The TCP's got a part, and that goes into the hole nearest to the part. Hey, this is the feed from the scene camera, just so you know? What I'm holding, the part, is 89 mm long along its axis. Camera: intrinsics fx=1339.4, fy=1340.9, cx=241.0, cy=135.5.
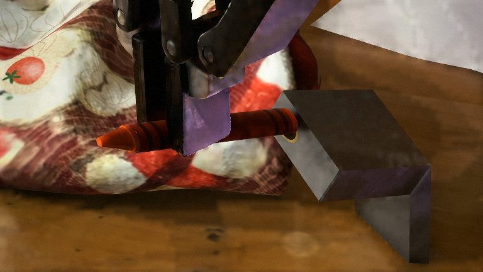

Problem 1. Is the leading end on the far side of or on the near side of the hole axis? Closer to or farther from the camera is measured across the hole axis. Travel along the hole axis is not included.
Near side
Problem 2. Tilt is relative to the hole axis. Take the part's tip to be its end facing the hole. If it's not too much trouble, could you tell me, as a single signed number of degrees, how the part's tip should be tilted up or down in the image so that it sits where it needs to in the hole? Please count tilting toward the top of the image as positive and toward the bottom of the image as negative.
-3.4°
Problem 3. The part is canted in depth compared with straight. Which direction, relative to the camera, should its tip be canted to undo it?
Toward the camera
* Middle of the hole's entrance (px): [286, 125]
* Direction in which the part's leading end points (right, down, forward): [0.72, -0.09, 0.69]
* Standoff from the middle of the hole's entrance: 0.0029 m
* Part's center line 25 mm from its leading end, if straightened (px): [237, 121]
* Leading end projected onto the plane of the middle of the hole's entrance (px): [295, 120]
